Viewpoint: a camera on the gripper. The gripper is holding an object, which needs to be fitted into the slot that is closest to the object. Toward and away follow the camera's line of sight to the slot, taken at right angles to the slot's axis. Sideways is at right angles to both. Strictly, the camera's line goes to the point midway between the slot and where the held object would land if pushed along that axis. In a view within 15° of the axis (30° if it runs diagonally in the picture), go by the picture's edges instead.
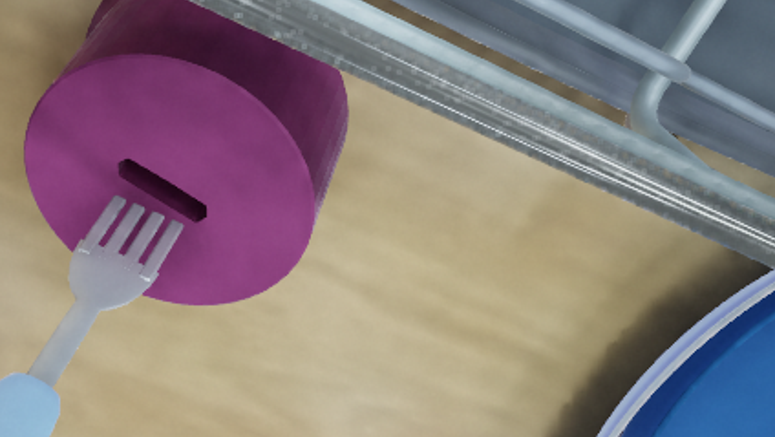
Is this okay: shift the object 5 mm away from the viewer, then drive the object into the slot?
No. That move goes the wrong way. Swing the object's tail end 2 degrees to the right and 5 degrees toward the viewer, pivoting on its leading end. Move the object 5 mm toward the viewer. Then slide it straight in.

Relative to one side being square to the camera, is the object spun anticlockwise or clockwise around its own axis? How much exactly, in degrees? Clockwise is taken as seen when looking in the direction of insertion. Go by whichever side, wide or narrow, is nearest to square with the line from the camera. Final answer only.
anticlockwise, 13 degrees
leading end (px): [149, 210]
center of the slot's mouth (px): [162, 190]
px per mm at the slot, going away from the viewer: 3.4
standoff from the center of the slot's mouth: 2 mm
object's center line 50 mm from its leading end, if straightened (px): [66, 360]
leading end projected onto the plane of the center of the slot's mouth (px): [152, 204]
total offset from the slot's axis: 5 mm
